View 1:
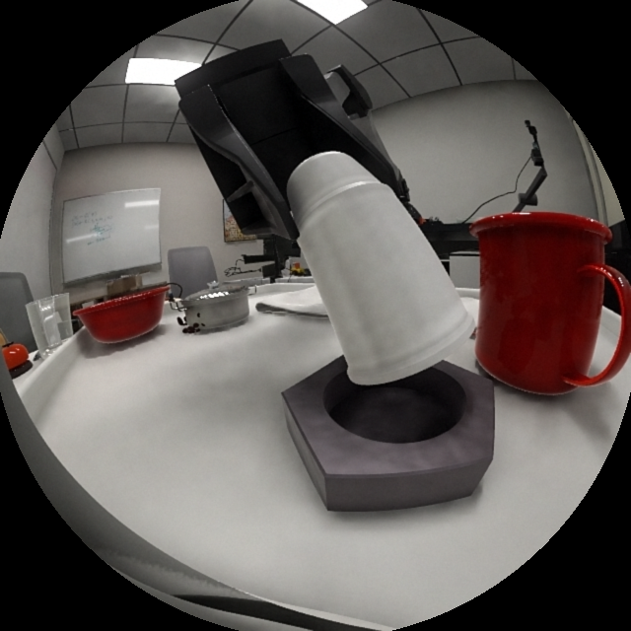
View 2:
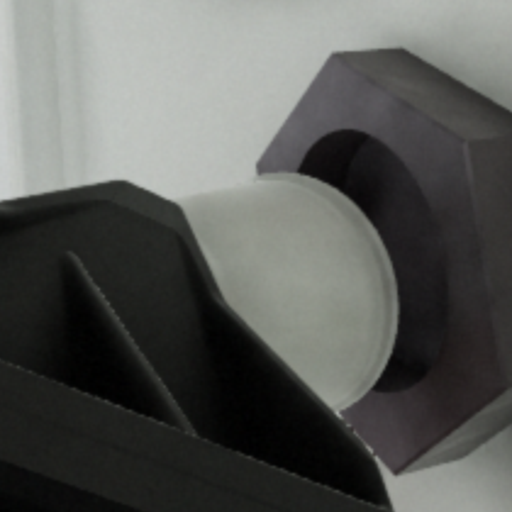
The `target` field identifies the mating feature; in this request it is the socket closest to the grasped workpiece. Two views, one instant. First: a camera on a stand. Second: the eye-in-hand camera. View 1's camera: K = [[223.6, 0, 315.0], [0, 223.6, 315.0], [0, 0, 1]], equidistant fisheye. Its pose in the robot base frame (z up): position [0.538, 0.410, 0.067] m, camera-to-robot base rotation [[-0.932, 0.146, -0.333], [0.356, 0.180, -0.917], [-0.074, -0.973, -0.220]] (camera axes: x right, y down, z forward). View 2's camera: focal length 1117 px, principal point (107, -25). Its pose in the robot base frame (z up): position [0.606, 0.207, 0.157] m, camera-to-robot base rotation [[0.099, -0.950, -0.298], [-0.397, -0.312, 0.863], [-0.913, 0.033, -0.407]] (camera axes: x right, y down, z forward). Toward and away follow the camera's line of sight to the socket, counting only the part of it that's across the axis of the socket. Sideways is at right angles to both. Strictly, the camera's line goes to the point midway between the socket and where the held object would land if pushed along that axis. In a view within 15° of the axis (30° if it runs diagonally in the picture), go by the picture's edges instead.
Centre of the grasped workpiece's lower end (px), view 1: (411, 348)
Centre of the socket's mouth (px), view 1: (395, 391)
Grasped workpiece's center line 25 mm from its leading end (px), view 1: (380, 279)
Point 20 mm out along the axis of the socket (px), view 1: (399, 336)
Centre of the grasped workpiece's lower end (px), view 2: (290, 292)
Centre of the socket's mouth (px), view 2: (359, 258)
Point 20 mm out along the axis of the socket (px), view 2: (273, 272)
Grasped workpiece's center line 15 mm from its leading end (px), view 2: (247, 301)
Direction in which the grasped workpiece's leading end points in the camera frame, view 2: [0.65, 0.10, 0.75]
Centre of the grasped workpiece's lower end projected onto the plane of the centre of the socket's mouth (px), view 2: (353, 280)
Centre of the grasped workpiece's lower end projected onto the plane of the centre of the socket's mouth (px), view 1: (408, 387)
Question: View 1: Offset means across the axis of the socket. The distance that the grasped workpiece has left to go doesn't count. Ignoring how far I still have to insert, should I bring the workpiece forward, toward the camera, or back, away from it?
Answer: I should bring it forward.
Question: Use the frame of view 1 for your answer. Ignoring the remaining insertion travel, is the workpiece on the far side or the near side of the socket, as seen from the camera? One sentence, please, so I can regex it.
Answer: It is on the far side.
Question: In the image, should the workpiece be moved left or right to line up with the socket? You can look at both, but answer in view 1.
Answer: Left
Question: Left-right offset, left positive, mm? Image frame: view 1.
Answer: -4.3 mm
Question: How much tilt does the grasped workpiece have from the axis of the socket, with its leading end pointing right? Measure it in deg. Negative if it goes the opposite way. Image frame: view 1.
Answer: 26
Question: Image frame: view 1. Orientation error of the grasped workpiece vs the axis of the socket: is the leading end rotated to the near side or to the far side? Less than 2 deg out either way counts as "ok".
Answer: Near side
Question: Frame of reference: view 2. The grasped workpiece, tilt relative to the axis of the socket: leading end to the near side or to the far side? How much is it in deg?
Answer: 26 deg to the far side
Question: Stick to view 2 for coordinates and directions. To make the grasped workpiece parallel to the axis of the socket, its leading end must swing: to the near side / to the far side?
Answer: Near side
